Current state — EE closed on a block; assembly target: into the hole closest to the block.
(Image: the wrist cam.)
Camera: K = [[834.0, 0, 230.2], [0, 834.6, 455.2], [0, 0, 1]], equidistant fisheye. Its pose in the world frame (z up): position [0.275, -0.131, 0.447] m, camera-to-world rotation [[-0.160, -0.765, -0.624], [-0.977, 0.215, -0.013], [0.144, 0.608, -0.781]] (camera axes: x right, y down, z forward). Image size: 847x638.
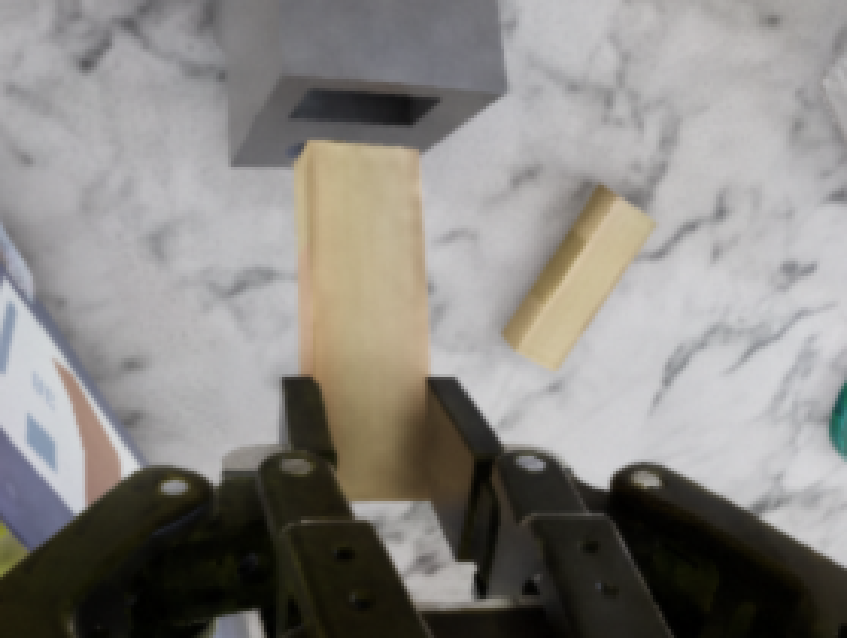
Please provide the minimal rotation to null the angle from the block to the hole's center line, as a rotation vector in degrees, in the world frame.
[0, -5, 2]

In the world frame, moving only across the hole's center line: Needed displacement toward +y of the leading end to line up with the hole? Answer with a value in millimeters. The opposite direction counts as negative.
-2.4

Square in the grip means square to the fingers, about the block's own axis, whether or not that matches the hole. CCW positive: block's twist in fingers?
-6.8°

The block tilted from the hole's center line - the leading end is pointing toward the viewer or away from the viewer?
Away

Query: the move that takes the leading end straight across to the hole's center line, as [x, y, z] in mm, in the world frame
[-0.3, -2.4, 0.4]
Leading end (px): (355, 155)
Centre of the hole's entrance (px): (364, 108)
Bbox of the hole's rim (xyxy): [288, 88, 443, 126]
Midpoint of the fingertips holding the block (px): (364, 420)
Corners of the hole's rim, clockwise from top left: (309, 88), (443, 98), (411, 126), (288, 119)
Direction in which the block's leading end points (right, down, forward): [-0.01, -1.00, 0.02]
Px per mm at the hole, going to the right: 4.6
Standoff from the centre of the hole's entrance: 11.0 mm
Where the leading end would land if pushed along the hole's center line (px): (352, 108)
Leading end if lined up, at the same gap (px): (367, 155)
